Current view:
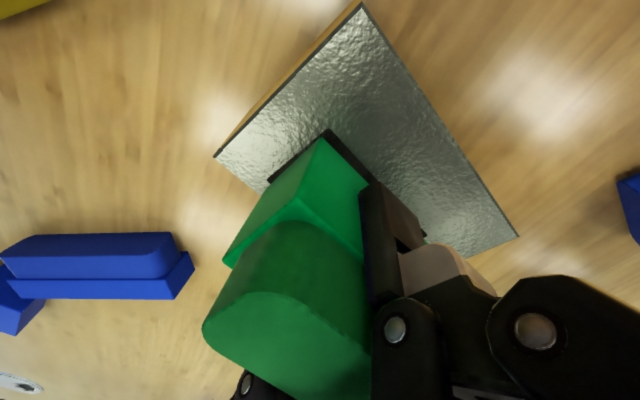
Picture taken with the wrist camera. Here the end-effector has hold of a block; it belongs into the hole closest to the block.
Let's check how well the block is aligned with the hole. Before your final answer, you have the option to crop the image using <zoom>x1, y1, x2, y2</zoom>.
<zoom>120, 10, 510, 400</zoom>
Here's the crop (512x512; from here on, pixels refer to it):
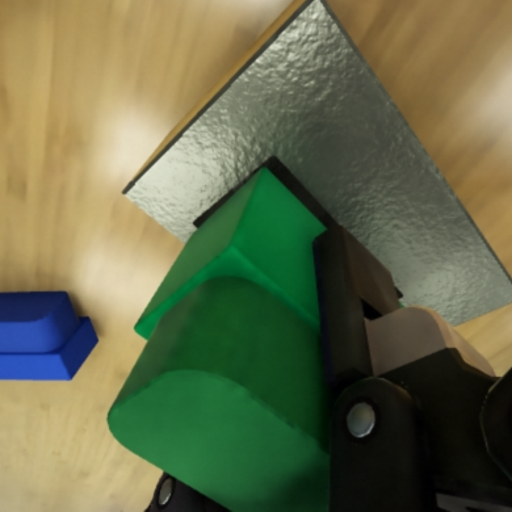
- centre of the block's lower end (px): (303, 275)
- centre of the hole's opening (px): (303, 261)
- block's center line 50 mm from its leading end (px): (287, 441)
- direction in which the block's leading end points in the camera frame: [0.15, -0.54, 0.83]
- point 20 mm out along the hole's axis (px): (304, 309)
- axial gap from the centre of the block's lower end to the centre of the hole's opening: 6.8 mm
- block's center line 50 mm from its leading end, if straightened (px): (307, 455)
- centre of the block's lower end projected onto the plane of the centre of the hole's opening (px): (302, 261)
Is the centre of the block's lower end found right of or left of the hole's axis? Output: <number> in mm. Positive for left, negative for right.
0.2
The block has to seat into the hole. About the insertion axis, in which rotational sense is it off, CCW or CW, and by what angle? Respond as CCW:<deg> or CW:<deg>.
CCW:3.6
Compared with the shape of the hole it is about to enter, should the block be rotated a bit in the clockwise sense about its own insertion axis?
Yes
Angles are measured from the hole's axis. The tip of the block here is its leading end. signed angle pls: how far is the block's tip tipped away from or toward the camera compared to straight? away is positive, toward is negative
+5.1°
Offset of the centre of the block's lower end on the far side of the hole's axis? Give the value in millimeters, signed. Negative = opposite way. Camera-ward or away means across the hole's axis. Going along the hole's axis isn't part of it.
-0.1
